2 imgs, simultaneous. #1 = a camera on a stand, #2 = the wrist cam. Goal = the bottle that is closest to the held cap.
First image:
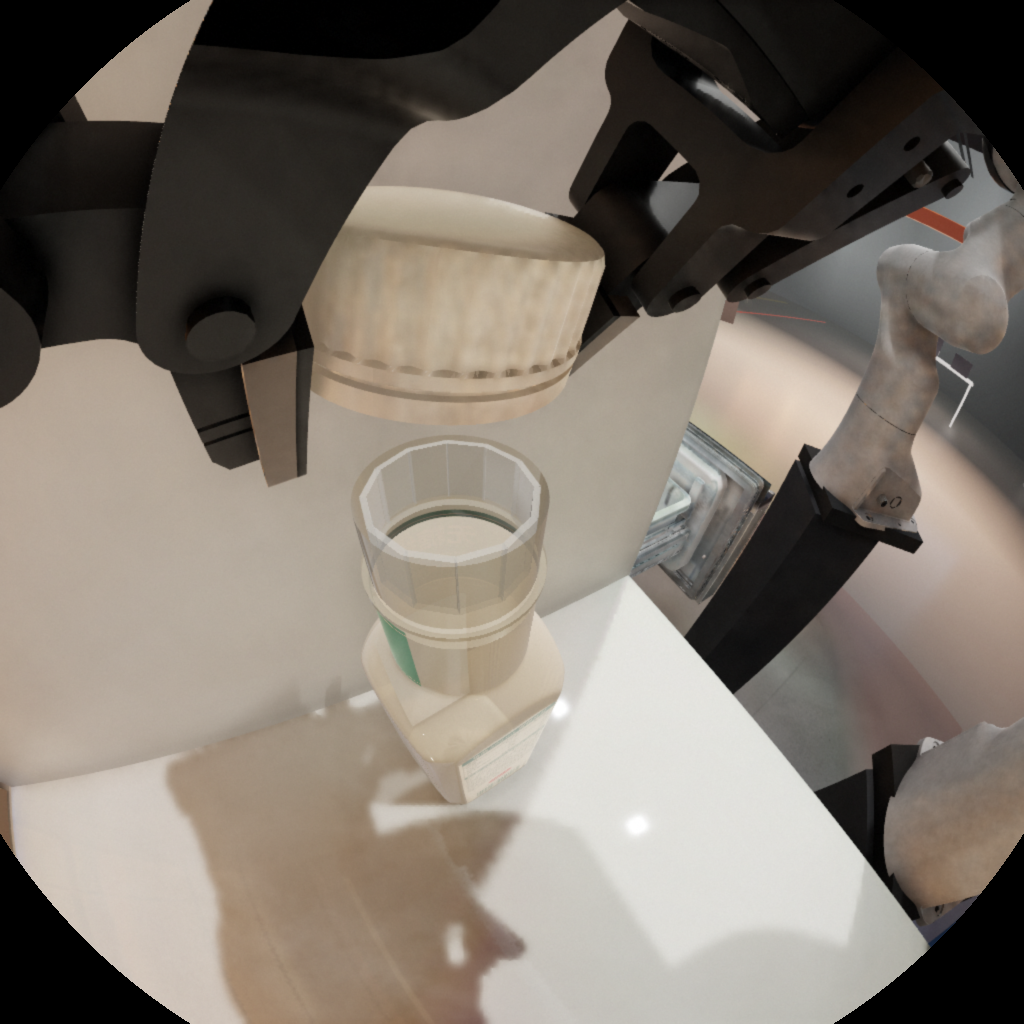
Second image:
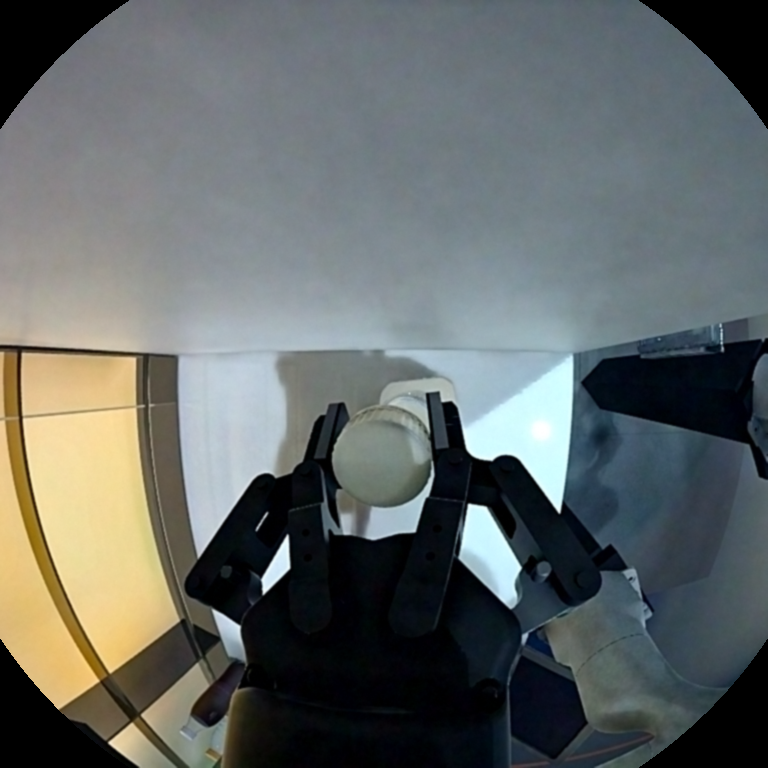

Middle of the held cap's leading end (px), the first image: (429, 337)
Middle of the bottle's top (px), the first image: (450, 491)
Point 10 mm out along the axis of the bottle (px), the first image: (448, 448)
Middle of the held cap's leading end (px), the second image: (386, 448)
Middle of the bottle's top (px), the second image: (404, 432)
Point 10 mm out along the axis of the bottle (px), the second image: (401, 435)
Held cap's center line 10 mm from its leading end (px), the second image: (383, 457)
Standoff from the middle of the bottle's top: 32.0 mm
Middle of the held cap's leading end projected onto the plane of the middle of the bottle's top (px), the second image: (398, 435)
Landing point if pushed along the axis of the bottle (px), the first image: (437, 502)
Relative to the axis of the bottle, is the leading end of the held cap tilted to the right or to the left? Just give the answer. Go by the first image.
Left
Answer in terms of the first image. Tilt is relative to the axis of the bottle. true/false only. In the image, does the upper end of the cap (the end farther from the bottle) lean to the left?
false
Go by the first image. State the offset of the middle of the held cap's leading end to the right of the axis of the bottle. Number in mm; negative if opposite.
-2.5
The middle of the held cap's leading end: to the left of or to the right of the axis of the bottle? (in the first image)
Left
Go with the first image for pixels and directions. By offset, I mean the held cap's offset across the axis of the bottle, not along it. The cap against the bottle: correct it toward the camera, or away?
away
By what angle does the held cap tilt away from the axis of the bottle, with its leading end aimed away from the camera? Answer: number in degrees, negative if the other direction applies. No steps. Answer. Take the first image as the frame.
7.7
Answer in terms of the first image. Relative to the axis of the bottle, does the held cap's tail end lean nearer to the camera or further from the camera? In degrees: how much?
7.7 degrees nearer
